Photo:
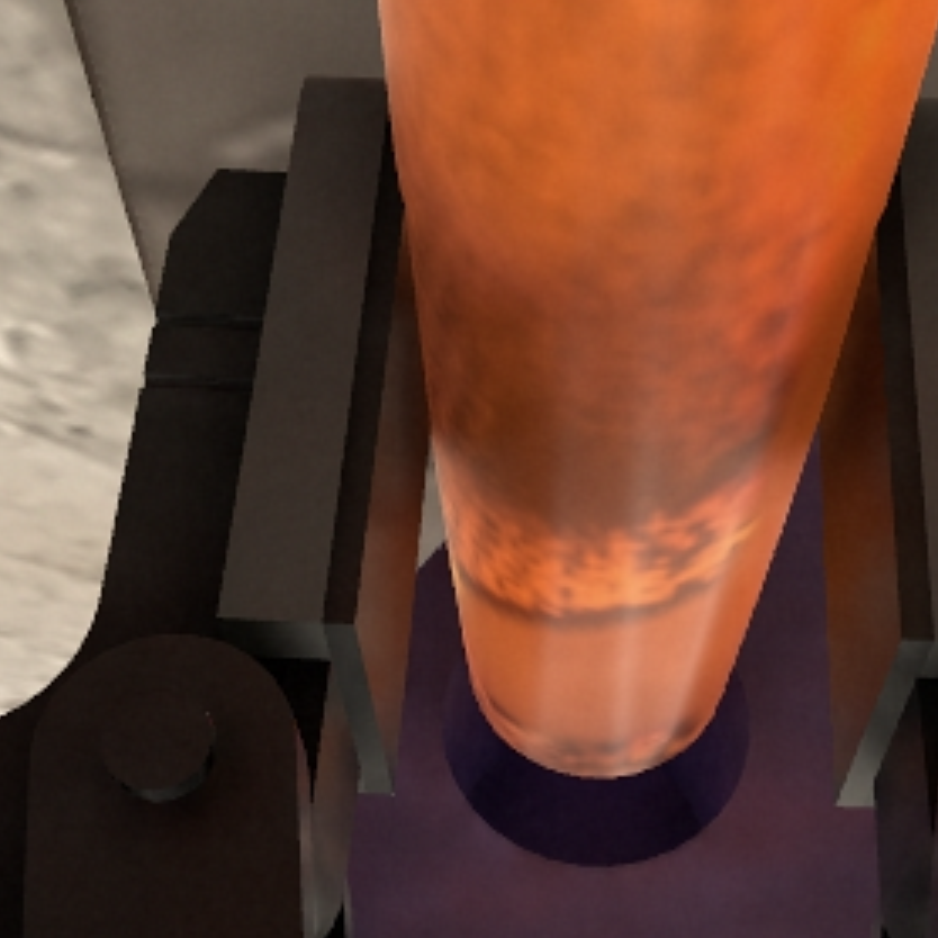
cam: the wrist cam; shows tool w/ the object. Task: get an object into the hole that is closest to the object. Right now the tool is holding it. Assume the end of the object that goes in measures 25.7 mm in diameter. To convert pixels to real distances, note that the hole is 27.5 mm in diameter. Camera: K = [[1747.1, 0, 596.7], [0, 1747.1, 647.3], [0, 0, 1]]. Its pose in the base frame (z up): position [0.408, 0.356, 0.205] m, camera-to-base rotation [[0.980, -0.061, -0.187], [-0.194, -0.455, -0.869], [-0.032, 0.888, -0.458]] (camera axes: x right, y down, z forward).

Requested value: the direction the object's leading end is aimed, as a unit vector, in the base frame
[-0.23, -0.97, 0.00]
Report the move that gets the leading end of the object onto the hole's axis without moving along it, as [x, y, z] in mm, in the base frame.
[0.2, -0.1, 4.1]
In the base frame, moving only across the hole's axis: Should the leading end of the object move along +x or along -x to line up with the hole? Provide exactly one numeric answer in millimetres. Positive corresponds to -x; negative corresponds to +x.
-0.2
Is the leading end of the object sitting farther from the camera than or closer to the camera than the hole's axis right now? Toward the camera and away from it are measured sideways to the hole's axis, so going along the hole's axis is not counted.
Farther
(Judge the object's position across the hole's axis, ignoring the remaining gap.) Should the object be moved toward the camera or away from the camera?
toward the camera
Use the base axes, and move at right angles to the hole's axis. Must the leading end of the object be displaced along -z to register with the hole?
No
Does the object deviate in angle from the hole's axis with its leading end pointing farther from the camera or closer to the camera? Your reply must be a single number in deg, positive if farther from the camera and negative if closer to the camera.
0
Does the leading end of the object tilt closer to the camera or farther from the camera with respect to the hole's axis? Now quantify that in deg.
0°
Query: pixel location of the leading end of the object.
[597, 666]
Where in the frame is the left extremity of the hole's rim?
[442, 699]
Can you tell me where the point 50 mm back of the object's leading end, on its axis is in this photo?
[628, 316]
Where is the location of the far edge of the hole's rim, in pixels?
[614, 586]
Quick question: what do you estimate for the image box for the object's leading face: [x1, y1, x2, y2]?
[470, 557, 722, 784]
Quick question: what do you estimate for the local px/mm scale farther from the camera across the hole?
10.2
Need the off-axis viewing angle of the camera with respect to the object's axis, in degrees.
26°
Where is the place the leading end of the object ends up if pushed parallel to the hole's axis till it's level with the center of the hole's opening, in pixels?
[595, 678]
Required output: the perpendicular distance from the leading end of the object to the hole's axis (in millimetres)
4.1 mm
